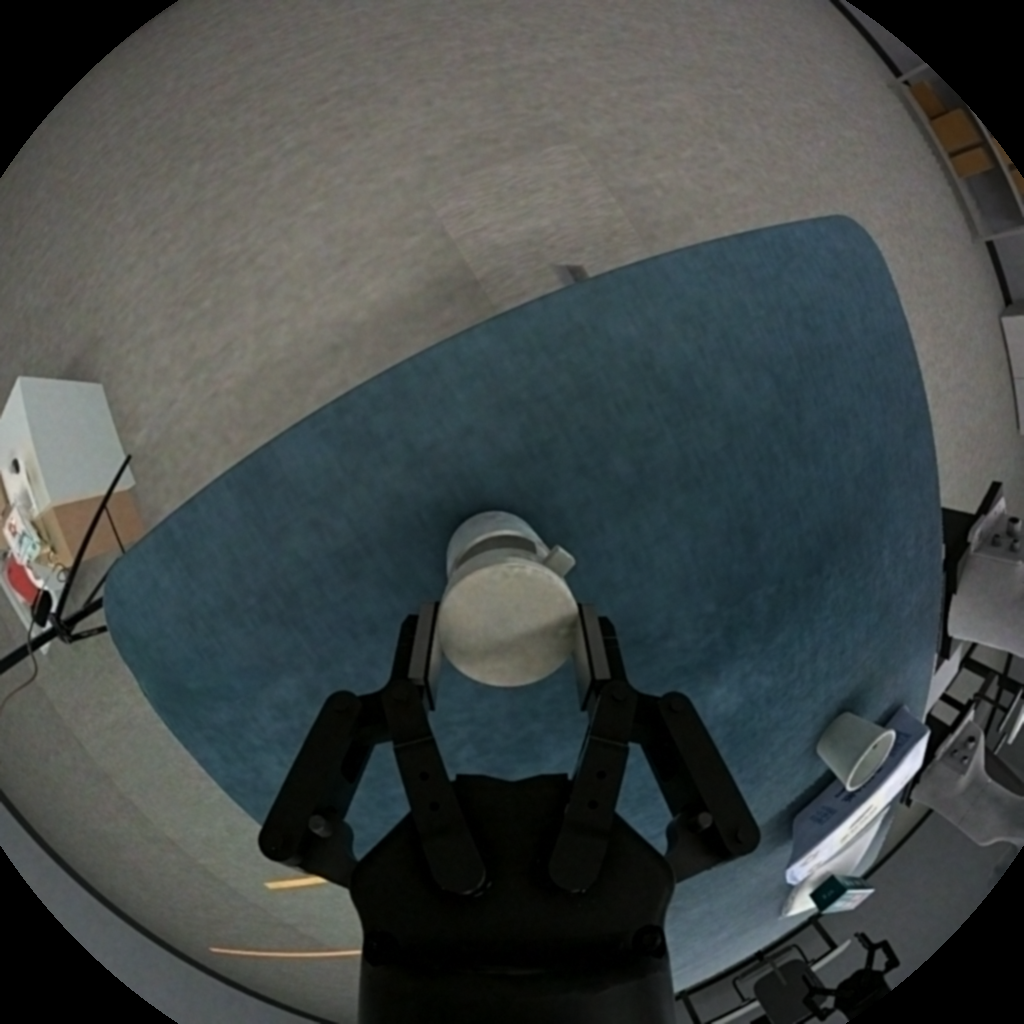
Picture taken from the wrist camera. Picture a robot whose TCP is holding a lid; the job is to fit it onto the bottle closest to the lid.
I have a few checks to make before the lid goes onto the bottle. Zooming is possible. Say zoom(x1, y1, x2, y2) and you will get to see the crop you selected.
zoom(360, 460, 620, 720)
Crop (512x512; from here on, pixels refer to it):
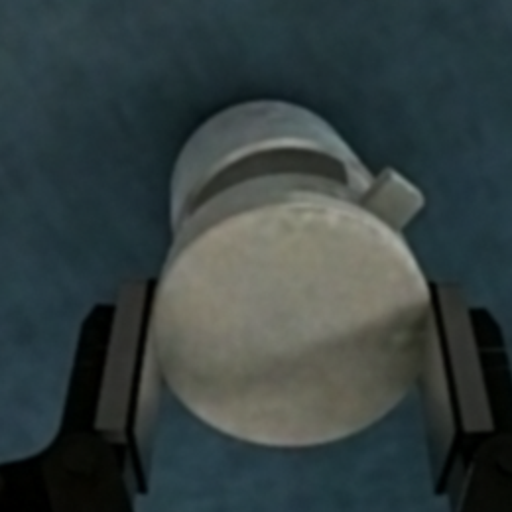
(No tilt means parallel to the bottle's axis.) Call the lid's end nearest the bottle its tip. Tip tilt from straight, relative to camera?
2.5° toward the camera.
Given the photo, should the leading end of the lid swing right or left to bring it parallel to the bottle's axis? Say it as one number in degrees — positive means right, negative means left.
-7.4
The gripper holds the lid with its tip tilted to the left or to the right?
The tip is tilted to the right.
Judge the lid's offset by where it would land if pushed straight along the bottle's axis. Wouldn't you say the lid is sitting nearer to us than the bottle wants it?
No
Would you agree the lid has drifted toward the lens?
No
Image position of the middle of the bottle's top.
(285, 248)
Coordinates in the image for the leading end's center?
(289, 291)
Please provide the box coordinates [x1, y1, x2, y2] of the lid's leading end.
[164, 173, 413, 393]
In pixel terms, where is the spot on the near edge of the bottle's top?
(248, 144)
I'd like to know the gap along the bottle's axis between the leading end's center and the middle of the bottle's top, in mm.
6.0 mm
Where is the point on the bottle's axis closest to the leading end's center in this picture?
(289, 258)
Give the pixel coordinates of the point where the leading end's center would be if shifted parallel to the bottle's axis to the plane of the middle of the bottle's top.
(286, 280)
